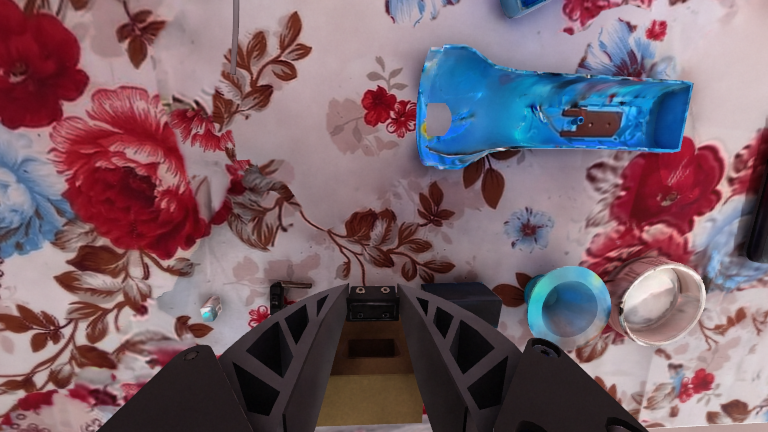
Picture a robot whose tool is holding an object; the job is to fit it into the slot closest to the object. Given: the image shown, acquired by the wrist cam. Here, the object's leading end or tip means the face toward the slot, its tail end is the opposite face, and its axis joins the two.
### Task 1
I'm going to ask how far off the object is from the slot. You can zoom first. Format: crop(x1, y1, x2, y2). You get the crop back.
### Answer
crop(320, 260, 430, 370)
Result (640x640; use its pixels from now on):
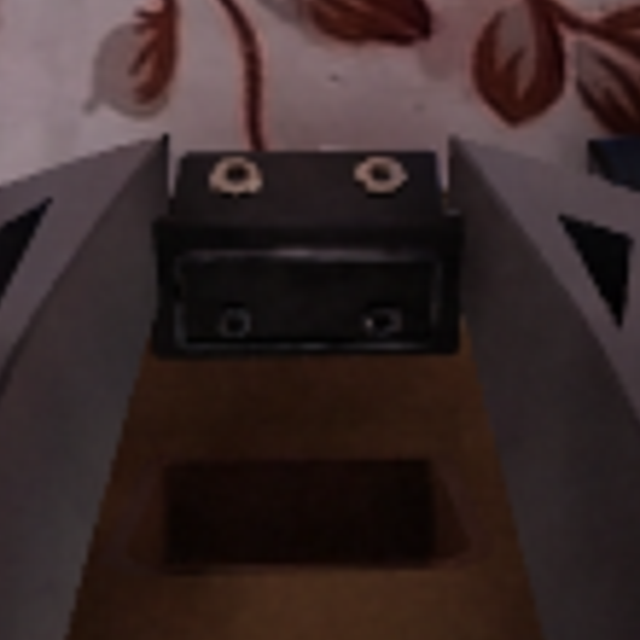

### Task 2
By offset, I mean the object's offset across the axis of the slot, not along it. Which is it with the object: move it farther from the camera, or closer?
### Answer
Move it closer to the camera, 11.3 mm.

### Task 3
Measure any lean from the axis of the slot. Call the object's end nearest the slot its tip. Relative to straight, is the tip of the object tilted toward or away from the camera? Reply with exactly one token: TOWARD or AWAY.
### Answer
AWAY

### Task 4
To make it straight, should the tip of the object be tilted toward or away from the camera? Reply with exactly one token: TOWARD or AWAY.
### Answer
TOWARD
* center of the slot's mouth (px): (299, 510)
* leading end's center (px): (307, 313)
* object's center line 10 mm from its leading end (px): (307, 229)
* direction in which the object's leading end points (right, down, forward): [-0.03, 0.89, 0.45]
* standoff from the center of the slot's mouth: 10.1 mm
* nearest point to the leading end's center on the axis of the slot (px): (299, 398)
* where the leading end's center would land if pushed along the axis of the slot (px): (306, 417)
